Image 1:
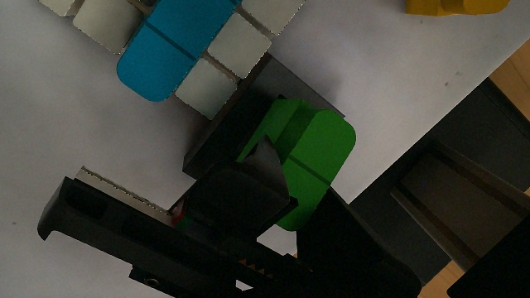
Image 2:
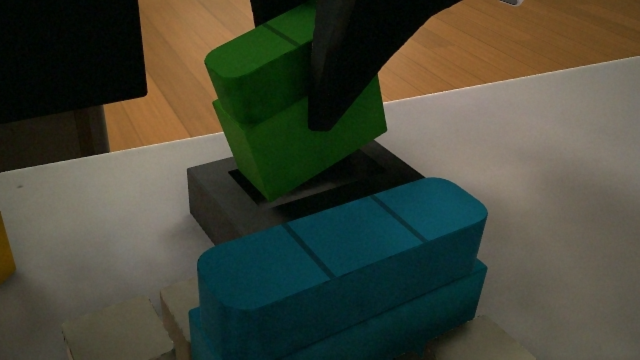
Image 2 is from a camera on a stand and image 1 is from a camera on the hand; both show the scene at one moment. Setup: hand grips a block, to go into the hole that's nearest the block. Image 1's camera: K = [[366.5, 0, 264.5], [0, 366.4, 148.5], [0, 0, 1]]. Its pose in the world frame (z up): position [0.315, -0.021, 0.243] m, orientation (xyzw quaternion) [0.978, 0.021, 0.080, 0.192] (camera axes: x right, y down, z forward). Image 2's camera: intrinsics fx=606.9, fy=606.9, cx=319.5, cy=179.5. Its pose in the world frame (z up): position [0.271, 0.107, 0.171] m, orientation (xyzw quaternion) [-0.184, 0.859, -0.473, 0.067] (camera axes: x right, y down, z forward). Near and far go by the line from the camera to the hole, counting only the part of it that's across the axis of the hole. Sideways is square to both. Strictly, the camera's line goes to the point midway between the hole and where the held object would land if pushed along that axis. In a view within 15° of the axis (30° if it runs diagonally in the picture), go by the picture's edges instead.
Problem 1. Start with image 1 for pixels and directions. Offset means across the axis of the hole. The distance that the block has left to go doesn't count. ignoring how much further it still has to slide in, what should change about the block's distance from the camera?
make it farther
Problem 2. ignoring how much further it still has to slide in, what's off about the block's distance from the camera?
it's too close
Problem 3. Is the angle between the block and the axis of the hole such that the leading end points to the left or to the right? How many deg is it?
Left, 16°
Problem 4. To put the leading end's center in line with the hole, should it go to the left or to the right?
Right
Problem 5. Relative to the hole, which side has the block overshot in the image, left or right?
Left
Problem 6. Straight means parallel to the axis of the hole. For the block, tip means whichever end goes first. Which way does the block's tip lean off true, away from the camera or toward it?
Away
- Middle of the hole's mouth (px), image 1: [267, 147]
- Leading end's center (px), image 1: [267, 153]
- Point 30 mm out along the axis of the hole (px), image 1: [275, 167]
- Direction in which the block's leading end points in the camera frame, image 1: [-0.34, -0.13, 0.93]
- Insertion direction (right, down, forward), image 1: [-0.15, -0.38, 0.91]
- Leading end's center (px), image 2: [313, 150]
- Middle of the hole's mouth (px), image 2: [308, 171]
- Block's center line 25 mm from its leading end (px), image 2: [300, 104]
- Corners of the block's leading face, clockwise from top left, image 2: [238, 169], [349, 104], [388, 130], [271, 203]
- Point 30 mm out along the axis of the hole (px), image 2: [312, 111]
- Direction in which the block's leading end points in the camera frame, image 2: [0.21, 0.72, 0.66]
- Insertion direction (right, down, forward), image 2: [-0.06, 0.84, 0.54]
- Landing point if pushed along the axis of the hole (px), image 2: [311, 173]
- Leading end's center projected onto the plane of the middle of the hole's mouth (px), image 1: [264, 145]
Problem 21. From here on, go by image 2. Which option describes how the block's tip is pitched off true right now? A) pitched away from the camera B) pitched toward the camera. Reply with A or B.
A
